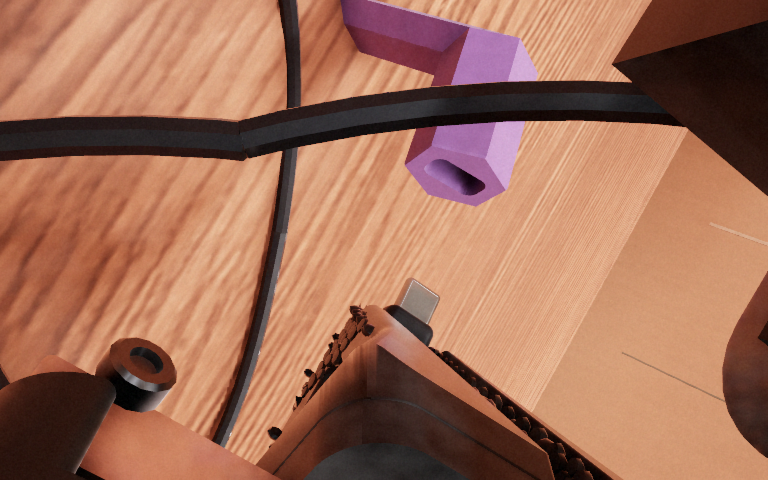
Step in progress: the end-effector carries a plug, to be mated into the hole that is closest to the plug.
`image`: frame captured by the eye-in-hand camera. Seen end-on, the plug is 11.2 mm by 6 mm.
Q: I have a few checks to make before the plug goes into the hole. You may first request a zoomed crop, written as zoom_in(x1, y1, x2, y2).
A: zoom_in(280, 100, 590, 410)
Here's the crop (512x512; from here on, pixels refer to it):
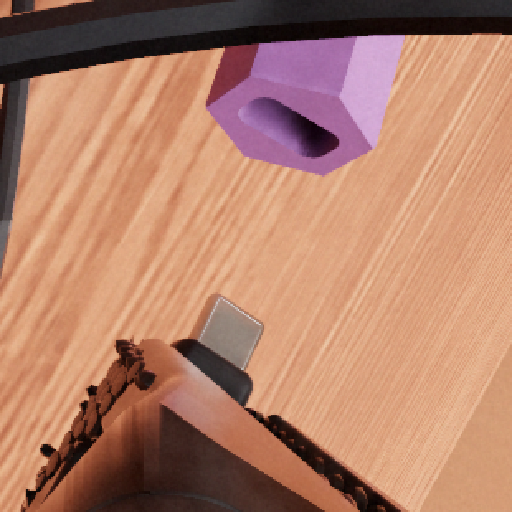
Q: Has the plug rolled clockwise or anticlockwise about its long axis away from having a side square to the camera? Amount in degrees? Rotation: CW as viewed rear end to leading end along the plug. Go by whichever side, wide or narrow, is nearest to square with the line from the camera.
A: 22 degrees clockwise
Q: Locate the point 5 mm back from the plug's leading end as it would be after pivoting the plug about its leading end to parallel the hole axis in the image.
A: [228, 344]
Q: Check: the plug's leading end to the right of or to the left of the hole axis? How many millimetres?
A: 1 mm right
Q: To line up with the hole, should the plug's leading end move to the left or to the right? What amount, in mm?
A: 1 mm left
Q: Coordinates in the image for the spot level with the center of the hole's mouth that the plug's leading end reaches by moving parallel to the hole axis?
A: [290, 138]
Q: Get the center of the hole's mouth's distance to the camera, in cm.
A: 16.0 cm
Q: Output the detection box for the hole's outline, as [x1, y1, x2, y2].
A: [239, 97, 339, 157]
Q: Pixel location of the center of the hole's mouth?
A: [288, 128]
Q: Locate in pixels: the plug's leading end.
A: [239, 307]
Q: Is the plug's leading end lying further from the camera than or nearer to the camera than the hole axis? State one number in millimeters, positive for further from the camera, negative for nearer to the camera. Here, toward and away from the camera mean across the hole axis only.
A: 2
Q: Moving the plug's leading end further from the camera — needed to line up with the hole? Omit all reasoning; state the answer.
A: No
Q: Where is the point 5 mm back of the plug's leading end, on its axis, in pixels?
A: [222, 342]
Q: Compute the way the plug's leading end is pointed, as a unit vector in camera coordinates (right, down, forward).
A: [0.42, -0.81, 0.40]
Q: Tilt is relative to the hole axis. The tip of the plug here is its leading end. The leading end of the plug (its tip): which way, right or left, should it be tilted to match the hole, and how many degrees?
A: Left, 8°
